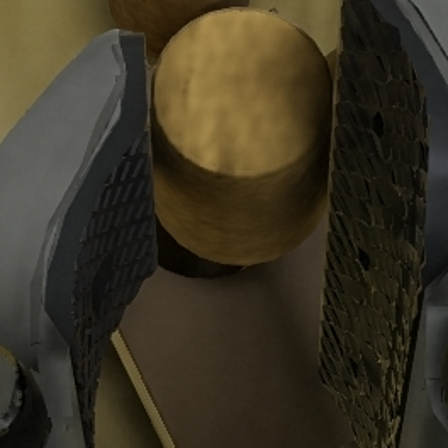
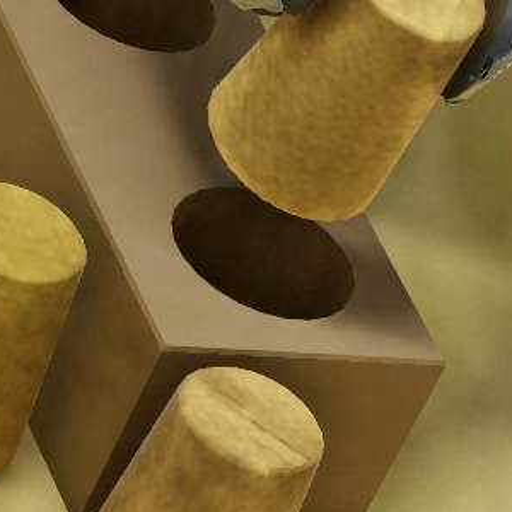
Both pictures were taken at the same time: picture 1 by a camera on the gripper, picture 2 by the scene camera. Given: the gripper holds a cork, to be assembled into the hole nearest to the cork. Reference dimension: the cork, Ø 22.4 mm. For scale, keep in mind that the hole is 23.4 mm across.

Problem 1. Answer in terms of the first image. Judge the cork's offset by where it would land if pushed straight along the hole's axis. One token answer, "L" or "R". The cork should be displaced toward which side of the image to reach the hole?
L
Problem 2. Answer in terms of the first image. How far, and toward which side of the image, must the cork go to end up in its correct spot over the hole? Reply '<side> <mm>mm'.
left 3mm
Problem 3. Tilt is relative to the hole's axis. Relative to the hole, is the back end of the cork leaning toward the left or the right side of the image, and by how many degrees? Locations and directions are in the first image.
Toward the left side, 7 degrees
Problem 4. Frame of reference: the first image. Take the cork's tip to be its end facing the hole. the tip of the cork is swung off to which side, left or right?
right
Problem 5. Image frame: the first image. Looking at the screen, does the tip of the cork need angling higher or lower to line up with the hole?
Higher
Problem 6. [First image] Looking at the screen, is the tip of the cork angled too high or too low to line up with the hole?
Too low
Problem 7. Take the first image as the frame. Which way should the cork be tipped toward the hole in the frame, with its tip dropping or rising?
rising
